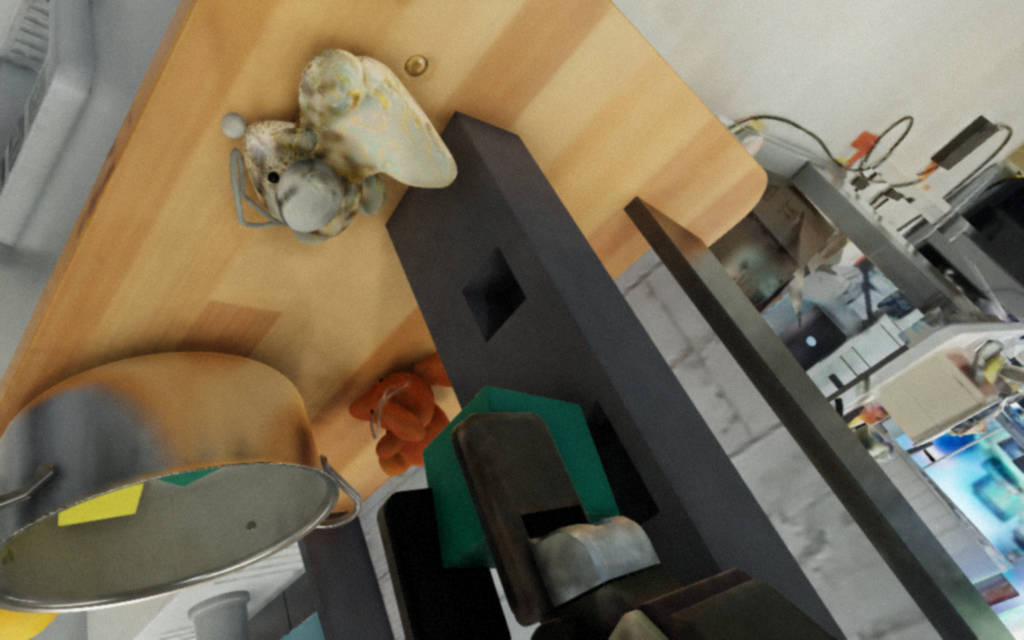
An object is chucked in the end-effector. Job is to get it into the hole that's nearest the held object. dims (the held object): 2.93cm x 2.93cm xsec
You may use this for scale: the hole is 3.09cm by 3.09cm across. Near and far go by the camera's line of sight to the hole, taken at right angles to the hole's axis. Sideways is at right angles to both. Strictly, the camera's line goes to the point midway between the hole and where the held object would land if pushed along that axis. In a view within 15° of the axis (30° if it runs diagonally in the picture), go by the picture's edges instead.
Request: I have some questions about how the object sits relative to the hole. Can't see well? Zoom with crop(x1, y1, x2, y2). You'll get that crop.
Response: crop(430, 310, 740, 620)
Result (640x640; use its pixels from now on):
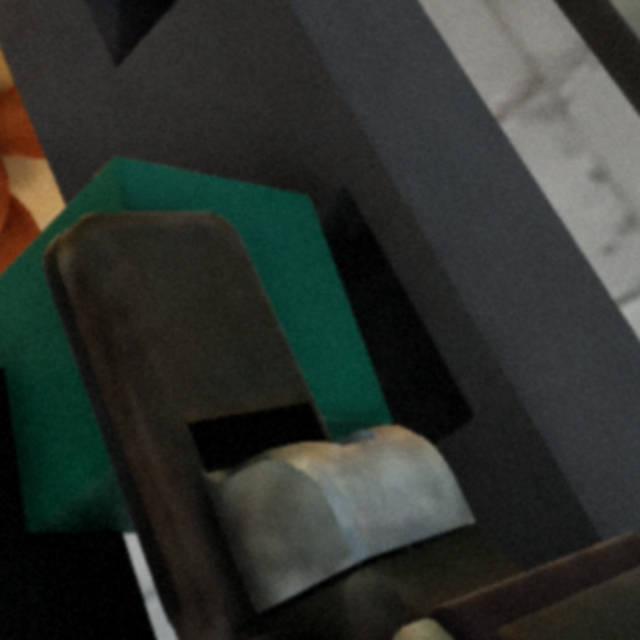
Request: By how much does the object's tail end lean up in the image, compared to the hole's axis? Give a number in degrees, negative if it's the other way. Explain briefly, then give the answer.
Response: Leading end at [271, 361]
20 mm back along its center line: [137, 349]
If it were straight, that would be at [148, 386]
The difference has a component of 38.8 px up in the image
At about 9.48 px/mm, that's 38.8 / 9.48 = 4.1 mm
Its tail end leans asin(4.1 / 20) = 12° that way, so its leading end points down in the image
Answer: 12
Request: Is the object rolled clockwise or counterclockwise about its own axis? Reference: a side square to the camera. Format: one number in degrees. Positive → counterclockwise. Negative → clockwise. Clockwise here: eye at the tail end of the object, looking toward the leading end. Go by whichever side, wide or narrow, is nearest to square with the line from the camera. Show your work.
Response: Across its leading end, its midline runs from [238, 256] to [309, 482]
Square to the camera, that would run from [279, 238] to [263, 491]
So it's rolled about 31° counterclockwise
Answer: 31
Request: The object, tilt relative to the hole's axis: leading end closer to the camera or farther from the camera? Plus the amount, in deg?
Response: closer, 3°
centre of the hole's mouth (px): [324, 356]
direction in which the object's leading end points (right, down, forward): [0.79, 0.23, 0.57]
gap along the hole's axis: 9.0 mm
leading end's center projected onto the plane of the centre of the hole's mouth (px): [319, 352]
